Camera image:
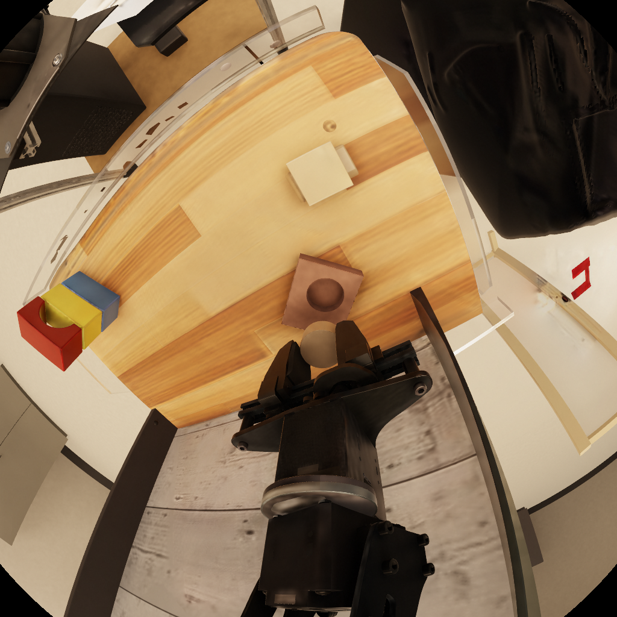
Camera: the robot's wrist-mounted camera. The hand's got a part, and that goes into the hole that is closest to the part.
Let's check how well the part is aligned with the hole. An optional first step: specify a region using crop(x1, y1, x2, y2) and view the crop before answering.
crop(250, 250, 390, 390)
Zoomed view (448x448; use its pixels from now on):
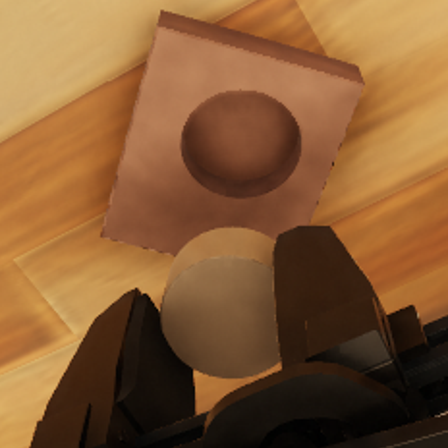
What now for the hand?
Tilt the part's back end 2.4 degrees right and 9.6 degrees to the far side, pivoting on its leading end. Shift the part 1.8 mm right and 16.0 mm to the near side. Then guide it straight in.
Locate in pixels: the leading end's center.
[233, 286]
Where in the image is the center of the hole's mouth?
[241, 145]
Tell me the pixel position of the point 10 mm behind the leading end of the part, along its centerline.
[231, 309]
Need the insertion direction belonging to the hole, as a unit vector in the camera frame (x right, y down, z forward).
[0.05, -0.49, 0.87]
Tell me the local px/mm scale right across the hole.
4.4
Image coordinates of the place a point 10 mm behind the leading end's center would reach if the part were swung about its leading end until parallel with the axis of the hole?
[233, 316]
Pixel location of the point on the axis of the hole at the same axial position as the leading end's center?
[242, 220]
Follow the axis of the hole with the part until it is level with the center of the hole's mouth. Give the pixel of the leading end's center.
[233, 206]
